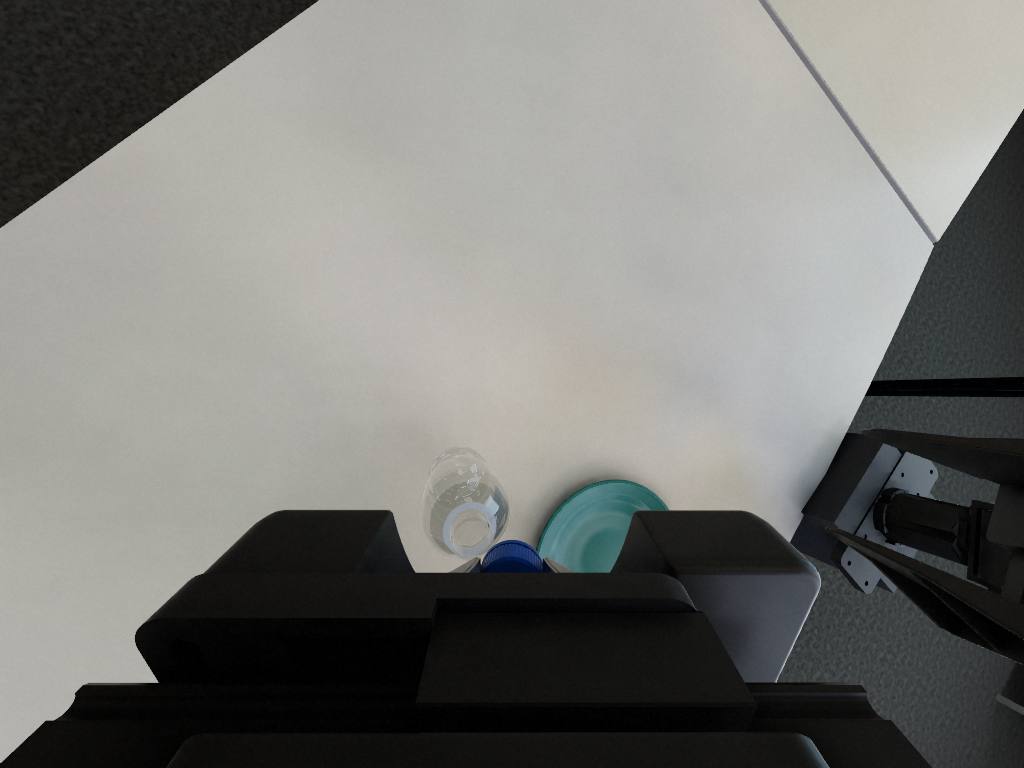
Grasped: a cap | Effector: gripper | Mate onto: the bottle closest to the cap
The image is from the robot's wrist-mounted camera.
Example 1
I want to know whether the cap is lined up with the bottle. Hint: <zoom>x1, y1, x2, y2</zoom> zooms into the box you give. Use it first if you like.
<zoom>400, 490, 560, 650</zoom>
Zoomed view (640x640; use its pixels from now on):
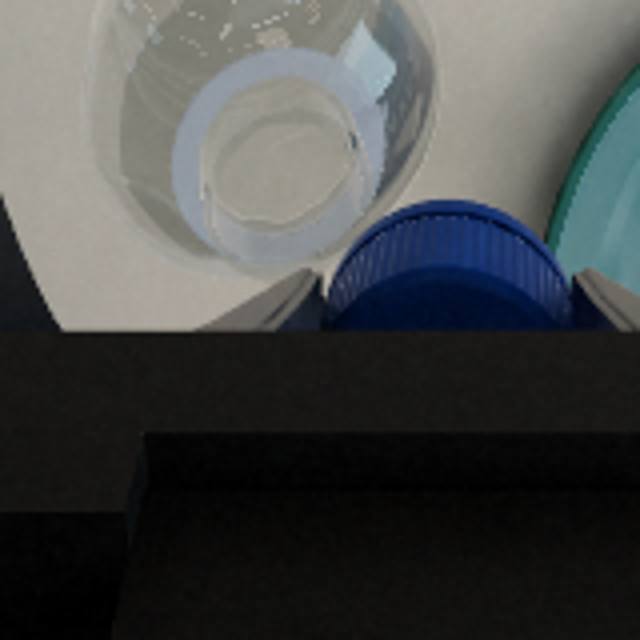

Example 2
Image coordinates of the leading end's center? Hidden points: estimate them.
(449, 325)

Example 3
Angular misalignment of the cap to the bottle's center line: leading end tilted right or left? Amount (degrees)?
right, 15 deg

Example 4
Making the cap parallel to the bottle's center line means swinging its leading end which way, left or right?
left

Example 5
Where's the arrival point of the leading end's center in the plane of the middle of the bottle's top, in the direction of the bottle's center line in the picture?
(400, 203)

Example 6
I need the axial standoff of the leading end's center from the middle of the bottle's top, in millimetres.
30.4 mm

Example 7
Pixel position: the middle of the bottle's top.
(289, 196)

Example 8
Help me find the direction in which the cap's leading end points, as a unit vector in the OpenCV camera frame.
[0.03, 0.01, 1.00]

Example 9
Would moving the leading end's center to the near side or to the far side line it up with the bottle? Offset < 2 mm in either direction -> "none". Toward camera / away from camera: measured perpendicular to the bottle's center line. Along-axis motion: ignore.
near side

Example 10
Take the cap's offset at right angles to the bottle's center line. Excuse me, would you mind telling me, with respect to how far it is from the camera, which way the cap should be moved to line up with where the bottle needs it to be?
Nearer the camera

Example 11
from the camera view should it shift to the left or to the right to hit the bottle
to the left

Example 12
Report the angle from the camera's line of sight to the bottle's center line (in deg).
26 deg
